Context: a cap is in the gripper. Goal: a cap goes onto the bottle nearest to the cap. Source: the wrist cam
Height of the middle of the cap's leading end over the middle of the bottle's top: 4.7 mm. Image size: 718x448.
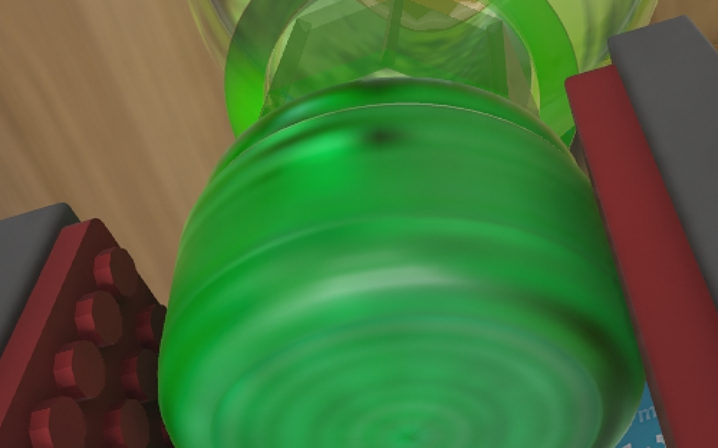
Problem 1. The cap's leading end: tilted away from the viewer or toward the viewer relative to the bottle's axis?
Toward
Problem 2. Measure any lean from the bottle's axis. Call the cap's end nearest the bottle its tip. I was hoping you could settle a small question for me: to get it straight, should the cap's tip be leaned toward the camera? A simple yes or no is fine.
No
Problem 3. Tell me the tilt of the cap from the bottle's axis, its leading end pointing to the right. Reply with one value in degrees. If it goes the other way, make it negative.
-7
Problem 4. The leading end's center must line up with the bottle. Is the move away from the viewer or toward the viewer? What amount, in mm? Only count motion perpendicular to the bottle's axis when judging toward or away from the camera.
Away, 0.1 mm
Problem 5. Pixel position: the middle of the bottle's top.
(390, 192)
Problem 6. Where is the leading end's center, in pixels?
(395, 229)
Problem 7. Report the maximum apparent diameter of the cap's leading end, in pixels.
387 px
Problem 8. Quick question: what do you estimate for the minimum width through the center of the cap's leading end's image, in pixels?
273 px
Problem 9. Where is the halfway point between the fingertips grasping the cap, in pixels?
(386, 290)
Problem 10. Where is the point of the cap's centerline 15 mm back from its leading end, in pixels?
(407, 405)
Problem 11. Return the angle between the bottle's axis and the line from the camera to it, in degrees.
35°
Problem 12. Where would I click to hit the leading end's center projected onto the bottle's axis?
(386, 229)
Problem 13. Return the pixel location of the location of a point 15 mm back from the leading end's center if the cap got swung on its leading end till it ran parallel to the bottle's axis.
(379, 382)
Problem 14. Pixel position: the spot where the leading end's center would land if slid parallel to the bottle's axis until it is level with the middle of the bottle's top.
(399, 192)
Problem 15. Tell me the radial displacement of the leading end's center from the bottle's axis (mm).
0.7 mm
